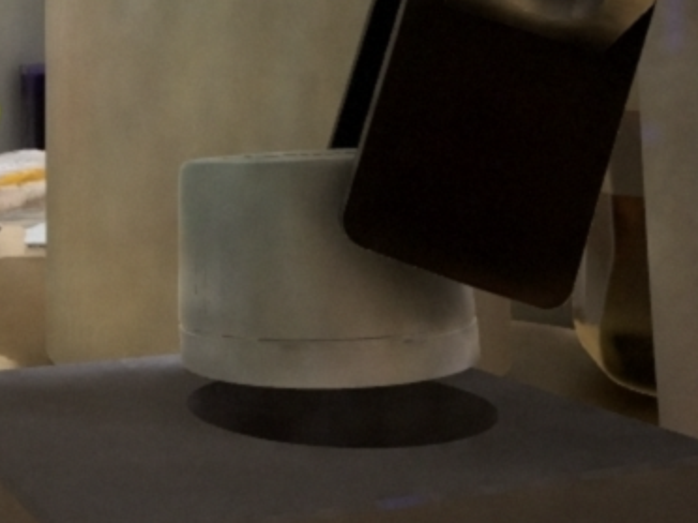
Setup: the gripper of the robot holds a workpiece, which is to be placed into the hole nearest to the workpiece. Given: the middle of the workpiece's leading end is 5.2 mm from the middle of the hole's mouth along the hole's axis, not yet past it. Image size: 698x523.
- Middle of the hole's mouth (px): (339,404)
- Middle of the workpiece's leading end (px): (328,355)
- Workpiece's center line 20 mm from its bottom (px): (315,170)
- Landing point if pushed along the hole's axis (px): (328,404)
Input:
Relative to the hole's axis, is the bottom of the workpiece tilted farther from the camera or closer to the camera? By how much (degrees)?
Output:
Closer, 1°
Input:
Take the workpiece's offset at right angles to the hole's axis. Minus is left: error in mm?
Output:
-1.1 mm
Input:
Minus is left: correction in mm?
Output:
1.1 mm
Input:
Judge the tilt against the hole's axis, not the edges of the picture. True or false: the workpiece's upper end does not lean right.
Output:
true
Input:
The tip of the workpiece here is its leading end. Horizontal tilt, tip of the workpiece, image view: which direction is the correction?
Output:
Left
